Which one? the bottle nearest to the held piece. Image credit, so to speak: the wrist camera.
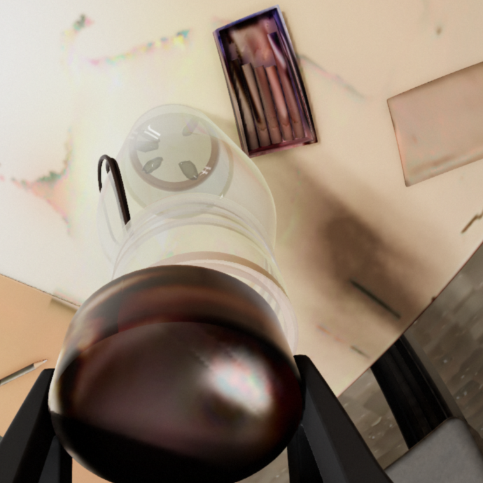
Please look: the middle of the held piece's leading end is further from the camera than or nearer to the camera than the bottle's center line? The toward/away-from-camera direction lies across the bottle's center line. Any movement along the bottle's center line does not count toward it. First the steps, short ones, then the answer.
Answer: Leading end at [174, 364], bottle at [203, 350]
Gap along the axis ≈ 0.4 mm
Pushed straight on, it lands at [174, 363]
Its miss has a component of 11.1 px further from the camera
Scale that way ≈ 3.25 px/mm
Offset = 11.1 / 3.25 = 3.4 mm
Final answer: Further
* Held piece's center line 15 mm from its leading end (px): [176, 409]
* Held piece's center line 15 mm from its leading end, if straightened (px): [175, 409]
